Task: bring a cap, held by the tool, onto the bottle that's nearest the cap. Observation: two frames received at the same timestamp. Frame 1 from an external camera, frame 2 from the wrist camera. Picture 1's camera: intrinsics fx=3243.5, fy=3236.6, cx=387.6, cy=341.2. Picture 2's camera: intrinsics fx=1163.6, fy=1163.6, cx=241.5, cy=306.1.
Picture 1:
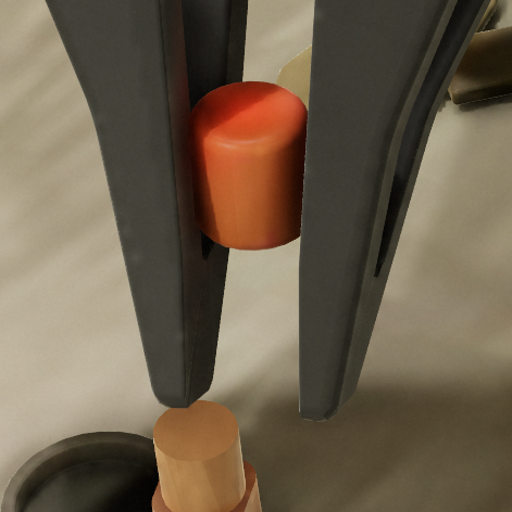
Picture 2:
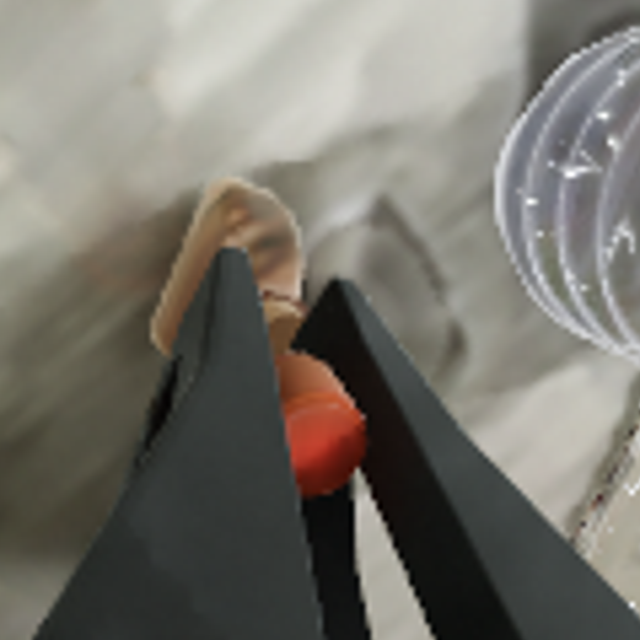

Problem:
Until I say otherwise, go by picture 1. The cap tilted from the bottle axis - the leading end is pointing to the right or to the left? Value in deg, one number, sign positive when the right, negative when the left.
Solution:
-1

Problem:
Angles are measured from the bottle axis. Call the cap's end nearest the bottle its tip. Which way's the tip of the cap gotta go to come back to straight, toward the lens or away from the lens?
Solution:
Away

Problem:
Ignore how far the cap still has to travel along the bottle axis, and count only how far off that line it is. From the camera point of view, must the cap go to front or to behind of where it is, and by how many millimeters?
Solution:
To behind, 2.3 mm

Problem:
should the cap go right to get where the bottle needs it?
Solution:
no

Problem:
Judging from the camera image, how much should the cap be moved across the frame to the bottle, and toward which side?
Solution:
9.2 mm toward the left
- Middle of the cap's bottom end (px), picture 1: (257, 217)
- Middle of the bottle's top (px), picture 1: (195, 430)
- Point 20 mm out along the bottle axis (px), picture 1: (177, 298)
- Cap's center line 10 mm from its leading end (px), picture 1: (250, 138)
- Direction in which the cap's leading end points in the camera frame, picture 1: [0.04, 0.76, 0.65]
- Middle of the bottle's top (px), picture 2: (288, 345)
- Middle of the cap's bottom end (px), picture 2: (284, 401)
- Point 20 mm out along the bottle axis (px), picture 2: (329, 386)
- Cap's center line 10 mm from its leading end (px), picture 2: (306, 436)
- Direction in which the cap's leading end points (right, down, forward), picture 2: [-0.20, -0.30, 0.93]
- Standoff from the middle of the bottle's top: 3.20 cm
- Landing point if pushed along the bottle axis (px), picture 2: (226, 330)
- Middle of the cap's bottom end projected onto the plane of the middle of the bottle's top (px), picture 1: (281, 435)

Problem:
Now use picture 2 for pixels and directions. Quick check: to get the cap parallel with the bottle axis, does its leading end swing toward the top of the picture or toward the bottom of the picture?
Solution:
Down

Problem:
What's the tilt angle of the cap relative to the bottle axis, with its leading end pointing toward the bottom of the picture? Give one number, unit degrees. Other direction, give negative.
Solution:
-4

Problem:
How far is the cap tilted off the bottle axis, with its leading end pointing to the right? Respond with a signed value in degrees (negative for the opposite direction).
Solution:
1
